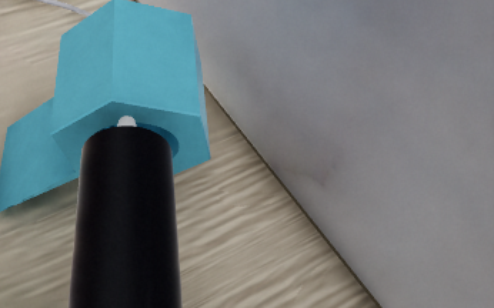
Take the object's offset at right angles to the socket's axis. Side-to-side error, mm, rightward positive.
-1.9 mm
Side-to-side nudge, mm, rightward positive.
1.9 mm
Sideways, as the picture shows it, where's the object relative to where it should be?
Too far left
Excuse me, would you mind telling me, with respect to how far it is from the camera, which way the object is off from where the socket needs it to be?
Too near the camera
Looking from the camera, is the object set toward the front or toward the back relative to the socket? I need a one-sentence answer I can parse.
It is set toward the front.
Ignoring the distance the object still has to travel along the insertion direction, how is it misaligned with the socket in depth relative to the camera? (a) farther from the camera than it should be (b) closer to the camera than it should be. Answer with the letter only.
b
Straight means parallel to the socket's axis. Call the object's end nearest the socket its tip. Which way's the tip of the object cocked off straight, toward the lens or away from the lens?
Away
